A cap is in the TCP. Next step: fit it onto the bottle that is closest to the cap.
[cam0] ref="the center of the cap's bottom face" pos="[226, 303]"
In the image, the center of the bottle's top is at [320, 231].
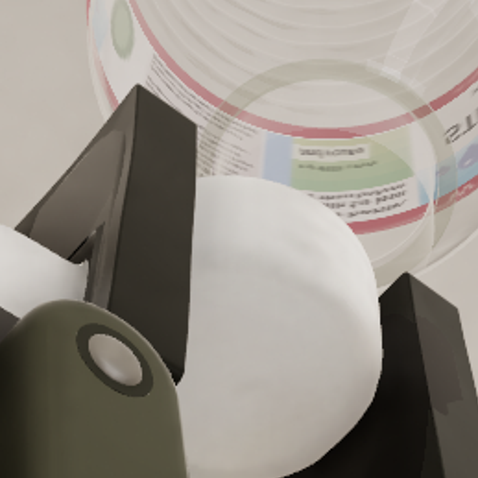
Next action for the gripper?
Swing the cap's rear end 5 deg to the left and 2 deg nearer to the camera, pivoting on its leading end. Shift the cap 8 mm to the right and 3 mm nearer to the camera. Then guide it straight on.
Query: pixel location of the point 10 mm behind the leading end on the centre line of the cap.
[226, 366]
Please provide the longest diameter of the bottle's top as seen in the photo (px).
224 px
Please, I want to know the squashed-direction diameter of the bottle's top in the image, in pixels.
195 px
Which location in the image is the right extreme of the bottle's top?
[434, 244]
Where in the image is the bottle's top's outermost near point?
[335, 128]
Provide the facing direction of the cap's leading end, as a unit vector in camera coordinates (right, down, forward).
[0.01, -0.56, 0.83]
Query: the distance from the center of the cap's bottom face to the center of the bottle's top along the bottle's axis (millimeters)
10 mm
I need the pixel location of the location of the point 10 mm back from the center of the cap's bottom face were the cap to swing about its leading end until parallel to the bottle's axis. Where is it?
[217, 362]
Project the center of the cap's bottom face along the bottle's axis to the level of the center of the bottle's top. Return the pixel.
[235, 251]
